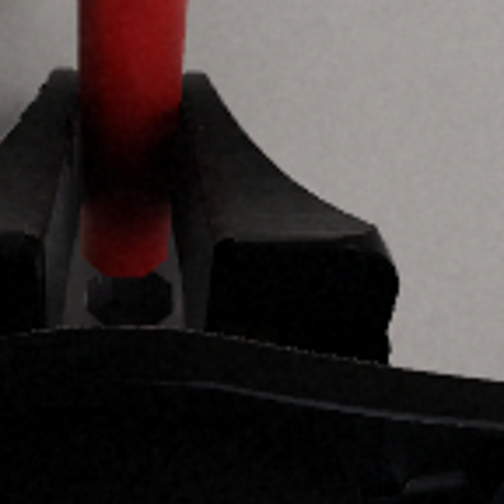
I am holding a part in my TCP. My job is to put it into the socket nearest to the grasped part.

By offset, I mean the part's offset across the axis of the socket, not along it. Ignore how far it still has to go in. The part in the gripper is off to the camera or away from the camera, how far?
To the camera, 2.7 mm.
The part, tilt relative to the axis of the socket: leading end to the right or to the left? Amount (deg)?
right, 1°
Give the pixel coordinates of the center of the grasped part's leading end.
(124, 247)
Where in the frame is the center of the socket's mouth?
(129, 297)
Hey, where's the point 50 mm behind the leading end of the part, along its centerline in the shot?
(130, 64)
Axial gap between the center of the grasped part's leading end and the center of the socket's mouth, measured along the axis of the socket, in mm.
20.4 mm
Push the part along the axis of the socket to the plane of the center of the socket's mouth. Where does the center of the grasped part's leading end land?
(120, 305)
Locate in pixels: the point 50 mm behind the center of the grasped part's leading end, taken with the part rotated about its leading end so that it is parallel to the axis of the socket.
(135, 59)
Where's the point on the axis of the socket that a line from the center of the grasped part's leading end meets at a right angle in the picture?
(133, 238)
